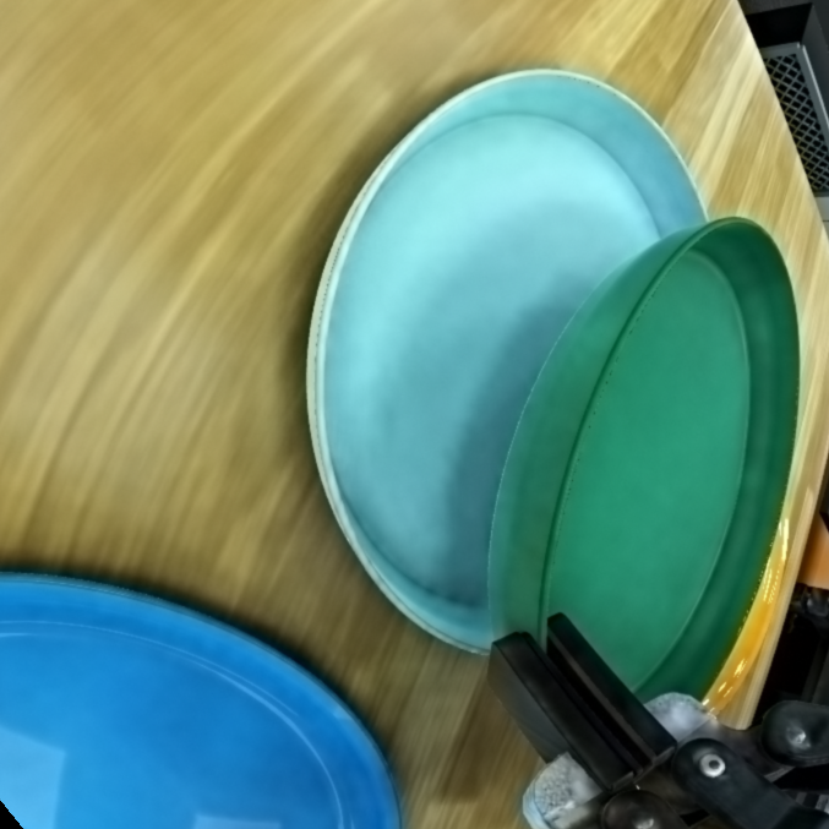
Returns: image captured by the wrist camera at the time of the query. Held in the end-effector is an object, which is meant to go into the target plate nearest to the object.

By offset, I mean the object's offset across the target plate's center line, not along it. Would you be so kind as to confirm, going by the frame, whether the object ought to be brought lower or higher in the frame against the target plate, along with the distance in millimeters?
Higher, 35.3 mm
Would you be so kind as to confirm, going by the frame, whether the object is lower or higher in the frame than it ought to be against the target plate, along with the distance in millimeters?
Lower, 35.3 mm
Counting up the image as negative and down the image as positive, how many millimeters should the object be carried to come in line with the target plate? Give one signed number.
-35.3 mm
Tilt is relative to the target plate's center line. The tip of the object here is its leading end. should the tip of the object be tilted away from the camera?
yes
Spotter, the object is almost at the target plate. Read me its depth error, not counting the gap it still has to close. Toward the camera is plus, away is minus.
-30.1 mm
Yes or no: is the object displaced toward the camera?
No
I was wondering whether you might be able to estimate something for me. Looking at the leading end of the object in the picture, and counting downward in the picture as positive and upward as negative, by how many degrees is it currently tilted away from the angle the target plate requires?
-3°
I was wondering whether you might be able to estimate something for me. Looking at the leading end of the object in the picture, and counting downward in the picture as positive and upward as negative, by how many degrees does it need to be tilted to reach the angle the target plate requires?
+3°
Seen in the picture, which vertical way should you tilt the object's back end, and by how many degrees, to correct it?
Up, 3°
